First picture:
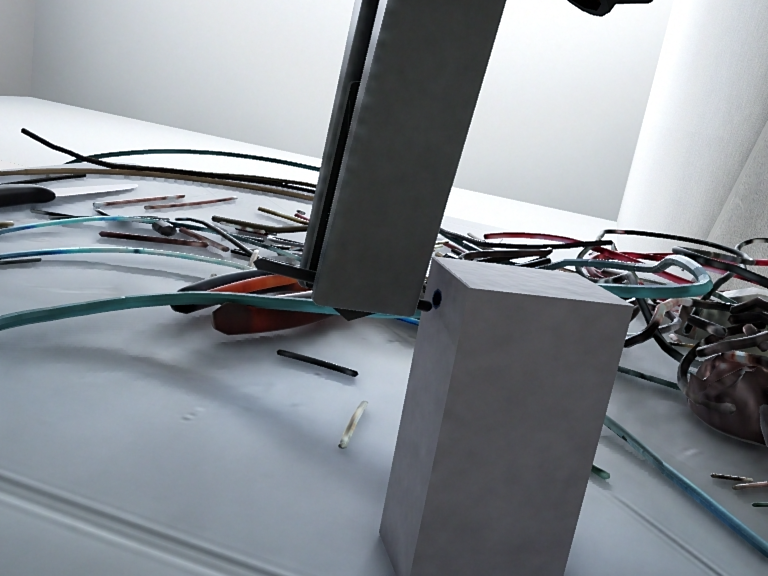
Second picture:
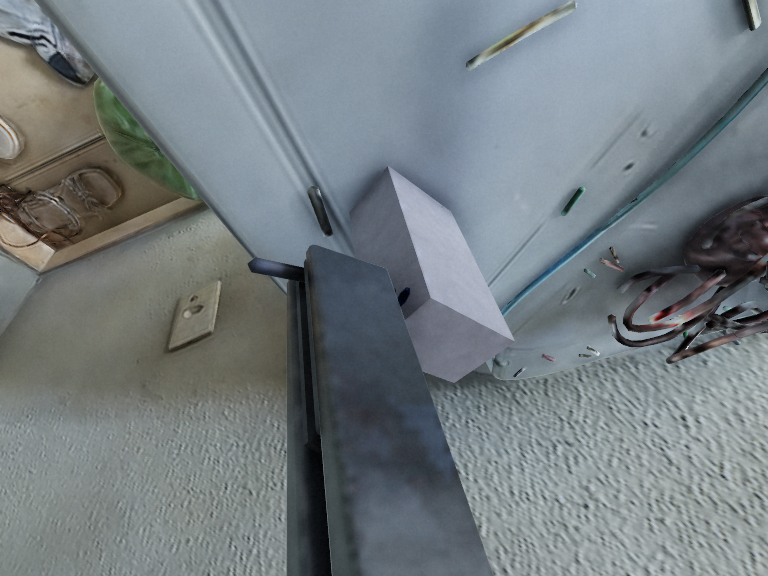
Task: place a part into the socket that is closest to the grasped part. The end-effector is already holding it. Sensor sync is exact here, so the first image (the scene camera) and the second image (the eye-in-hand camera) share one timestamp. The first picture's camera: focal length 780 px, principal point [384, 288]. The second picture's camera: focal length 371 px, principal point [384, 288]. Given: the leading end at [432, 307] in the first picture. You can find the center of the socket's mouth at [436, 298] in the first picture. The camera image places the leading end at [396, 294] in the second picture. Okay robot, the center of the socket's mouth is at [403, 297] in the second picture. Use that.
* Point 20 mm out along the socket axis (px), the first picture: [362, 291]
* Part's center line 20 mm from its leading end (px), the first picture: [363, 290]
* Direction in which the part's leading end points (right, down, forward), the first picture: [0.88, 0.23, 0.42]
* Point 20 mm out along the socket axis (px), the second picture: [354, 272]
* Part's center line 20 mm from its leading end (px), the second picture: [344, 283]
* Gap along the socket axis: 1.3 mm
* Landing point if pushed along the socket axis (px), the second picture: [398, 295]
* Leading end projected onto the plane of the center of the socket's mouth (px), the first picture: [437, 308]

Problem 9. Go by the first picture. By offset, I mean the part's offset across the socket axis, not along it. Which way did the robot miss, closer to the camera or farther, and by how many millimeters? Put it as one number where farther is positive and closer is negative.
-1.0 mm

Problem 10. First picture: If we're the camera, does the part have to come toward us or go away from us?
away from us

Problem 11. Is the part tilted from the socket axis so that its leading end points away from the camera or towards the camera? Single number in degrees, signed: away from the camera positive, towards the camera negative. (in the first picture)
10

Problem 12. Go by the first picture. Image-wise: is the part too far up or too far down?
Too far down

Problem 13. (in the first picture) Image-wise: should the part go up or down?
Up

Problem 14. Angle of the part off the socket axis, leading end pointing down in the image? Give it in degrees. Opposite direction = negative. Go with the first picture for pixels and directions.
8

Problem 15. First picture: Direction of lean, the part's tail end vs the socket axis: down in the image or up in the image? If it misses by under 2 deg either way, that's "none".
Up
